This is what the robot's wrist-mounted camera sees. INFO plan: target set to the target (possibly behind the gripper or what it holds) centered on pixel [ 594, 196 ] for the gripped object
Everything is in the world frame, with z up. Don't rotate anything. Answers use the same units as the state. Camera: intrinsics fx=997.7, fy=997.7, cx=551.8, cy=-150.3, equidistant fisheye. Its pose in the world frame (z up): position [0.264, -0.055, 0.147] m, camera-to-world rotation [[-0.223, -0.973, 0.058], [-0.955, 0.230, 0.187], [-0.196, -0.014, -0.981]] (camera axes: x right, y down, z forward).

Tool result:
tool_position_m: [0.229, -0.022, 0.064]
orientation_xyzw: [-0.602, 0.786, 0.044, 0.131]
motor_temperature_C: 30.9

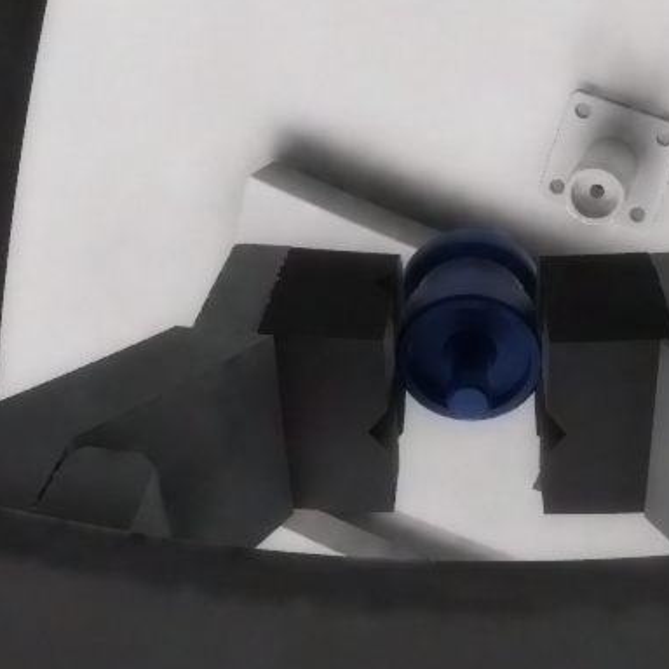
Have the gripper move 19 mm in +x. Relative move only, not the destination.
[0.019, 0.000, 0.000]
